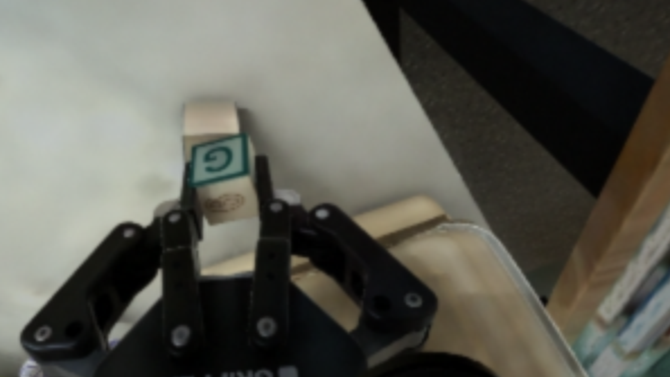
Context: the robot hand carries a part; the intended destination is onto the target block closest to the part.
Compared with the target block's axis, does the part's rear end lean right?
No
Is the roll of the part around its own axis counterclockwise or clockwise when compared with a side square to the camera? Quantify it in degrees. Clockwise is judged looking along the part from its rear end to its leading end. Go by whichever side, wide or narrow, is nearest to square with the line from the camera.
19° counterclockwise
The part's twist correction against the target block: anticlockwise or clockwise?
The twist correction is clockwise.
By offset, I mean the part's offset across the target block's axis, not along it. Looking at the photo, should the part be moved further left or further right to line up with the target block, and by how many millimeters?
Further left, 9 mm
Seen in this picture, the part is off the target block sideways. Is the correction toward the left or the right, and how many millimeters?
Toward the left, 9 mm
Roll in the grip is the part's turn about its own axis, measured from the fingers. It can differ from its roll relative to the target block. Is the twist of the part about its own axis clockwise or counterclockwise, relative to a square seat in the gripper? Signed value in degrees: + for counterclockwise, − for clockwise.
13
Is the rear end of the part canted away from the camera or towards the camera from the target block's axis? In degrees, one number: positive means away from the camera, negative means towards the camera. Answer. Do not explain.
3
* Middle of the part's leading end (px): (228, 159)
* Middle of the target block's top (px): (211, 156)
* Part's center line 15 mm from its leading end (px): (228, 179)
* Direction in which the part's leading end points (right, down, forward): [-0.02, -0.72, 0.69]
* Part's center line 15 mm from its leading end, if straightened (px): (230, 178)
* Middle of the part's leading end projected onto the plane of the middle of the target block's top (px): (228, 155)
